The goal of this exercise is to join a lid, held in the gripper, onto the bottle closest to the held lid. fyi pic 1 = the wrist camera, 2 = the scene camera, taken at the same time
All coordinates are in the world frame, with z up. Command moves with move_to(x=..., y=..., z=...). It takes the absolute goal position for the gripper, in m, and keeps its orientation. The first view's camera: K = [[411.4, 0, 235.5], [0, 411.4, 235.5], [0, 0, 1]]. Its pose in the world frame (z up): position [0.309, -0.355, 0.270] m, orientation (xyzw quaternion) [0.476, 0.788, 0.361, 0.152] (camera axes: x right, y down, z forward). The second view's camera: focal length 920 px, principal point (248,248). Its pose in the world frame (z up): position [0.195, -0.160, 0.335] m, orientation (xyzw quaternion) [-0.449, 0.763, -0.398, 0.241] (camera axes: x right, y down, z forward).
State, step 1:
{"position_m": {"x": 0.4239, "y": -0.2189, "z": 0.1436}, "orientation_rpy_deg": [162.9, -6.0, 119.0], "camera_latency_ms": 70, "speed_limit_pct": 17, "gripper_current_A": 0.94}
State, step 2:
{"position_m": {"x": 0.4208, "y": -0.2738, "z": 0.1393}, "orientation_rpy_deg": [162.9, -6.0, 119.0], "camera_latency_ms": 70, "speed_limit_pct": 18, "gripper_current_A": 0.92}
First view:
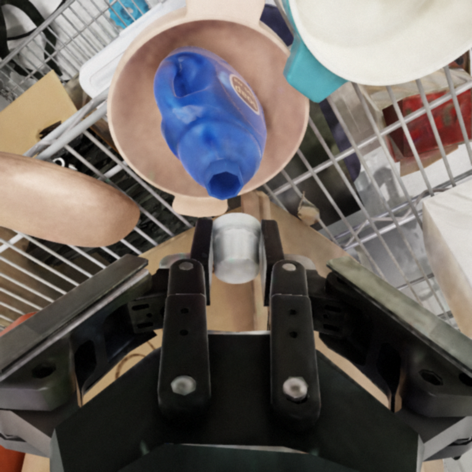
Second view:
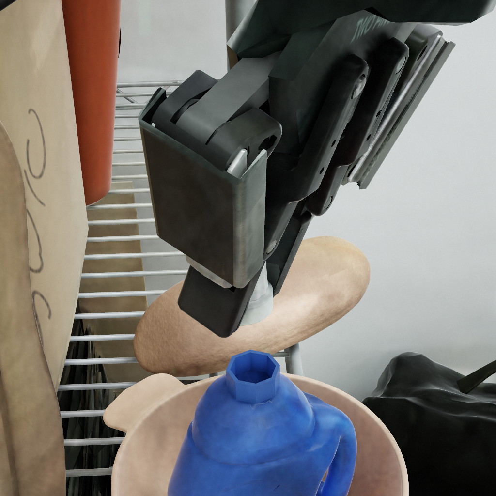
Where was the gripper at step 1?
{"x": 0.4239, "y": -0.2189, "z": 0.1436}
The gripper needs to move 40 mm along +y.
move_to(x=0.4208, y=-0.2338, z=0.1393)
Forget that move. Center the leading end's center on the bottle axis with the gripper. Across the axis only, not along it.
move_to(x=0.4183, y=-0.2782, z=0.1393)
